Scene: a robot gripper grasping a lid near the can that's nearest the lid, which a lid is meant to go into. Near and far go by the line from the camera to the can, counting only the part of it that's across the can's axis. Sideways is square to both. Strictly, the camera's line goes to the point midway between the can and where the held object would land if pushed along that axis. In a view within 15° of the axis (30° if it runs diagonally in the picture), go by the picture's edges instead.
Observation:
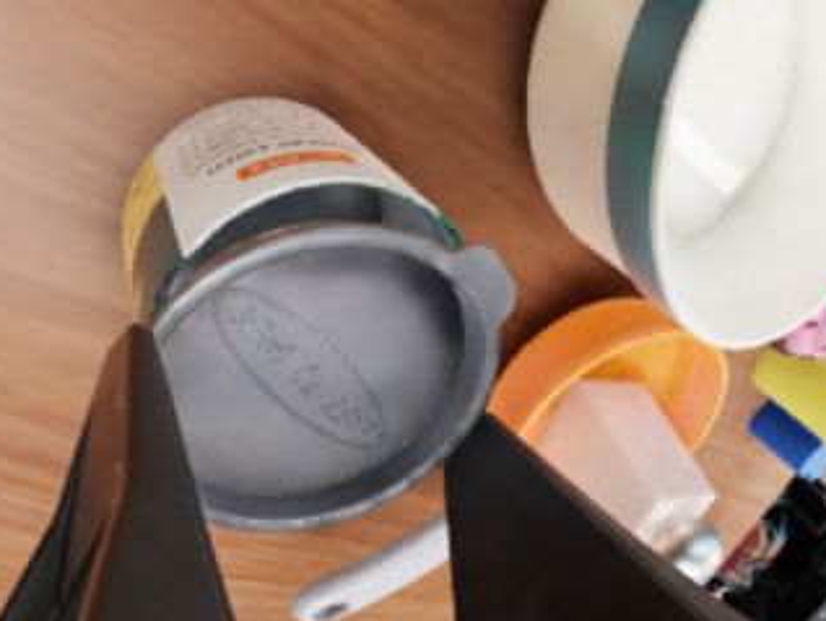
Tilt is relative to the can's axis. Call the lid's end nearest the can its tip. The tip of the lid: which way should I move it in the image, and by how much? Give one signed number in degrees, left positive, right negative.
4°
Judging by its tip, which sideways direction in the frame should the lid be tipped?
Left
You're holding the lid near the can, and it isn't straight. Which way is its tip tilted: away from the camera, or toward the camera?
toward
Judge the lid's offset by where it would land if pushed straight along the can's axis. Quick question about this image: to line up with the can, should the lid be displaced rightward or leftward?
It should be displaced rightward.
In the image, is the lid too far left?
Yes
